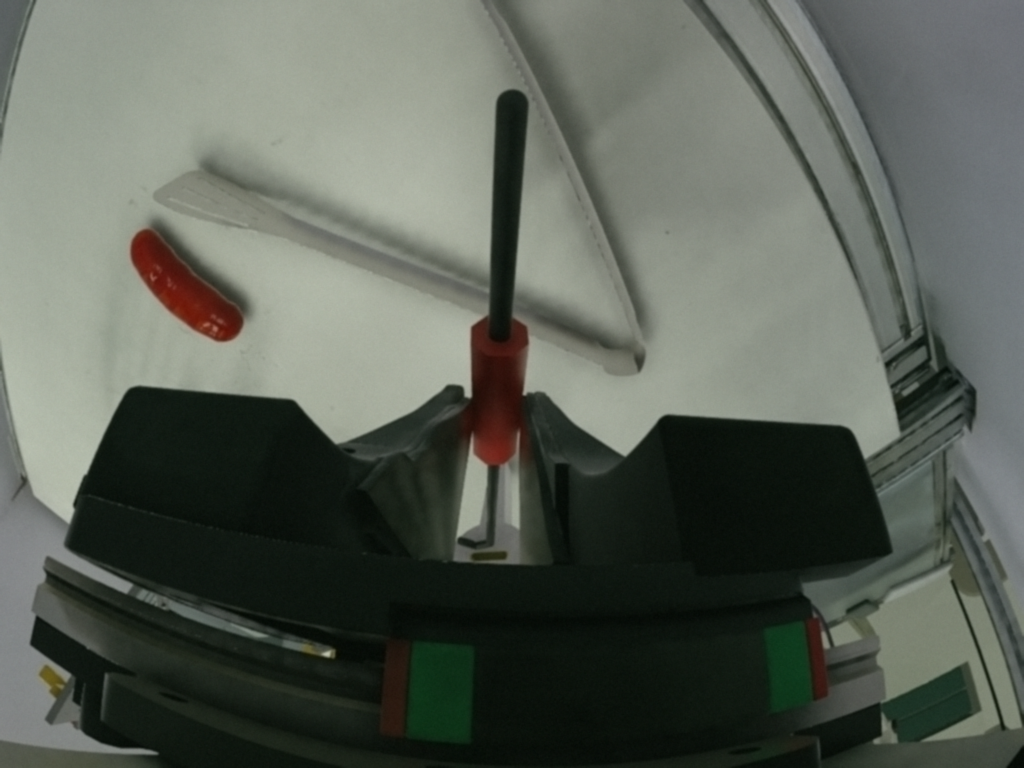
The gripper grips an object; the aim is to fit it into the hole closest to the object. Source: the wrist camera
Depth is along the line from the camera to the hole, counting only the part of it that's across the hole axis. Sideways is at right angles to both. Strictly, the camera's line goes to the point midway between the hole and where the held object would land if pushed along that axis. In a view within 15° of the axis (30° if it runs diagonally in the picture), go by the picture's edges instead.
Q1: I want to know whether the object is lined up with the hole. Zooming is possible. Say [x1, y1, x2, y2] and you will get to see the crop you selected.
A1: [390, 450, 540, 600]
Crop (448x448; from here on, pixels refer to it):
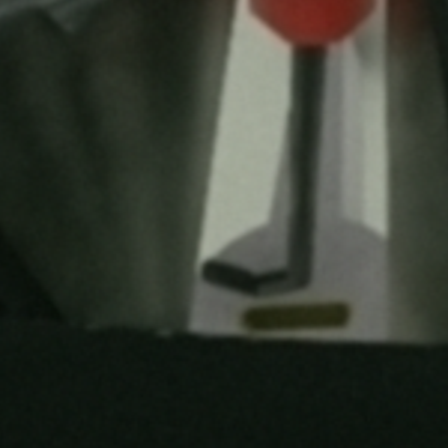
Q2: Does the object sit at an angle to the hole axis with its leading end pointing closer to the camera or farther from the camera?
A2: Farther
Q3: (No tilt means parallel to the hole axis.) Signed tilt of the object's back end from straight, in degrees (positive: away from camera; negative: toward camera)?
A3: -18°
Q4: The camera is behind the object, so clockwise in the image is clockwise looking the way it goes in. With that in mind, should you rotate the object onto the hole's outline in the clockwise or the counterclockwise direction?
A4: Rotate it in the clockwise direction.
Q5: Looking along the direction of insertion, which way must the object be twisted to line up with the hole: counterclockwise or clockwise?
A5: clockwise
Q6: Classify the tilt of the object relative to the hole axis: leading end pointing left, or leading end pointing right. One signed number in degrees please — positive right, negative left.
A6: -8
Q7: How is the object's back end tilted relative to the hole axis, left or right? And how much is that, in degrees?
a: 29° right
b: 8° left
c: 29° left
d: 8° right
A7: d
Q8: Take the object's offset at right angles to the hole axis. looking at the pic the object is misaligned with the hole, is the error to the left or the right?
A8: to the left
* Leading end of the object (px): (258, 289)
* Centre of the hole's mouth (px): (294, 317)
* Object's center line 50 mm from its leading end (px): (254, 192)
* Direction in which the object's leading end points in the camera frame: [-0.06, 0.62, 0.78]
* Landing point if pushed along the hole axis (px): (280, 327)
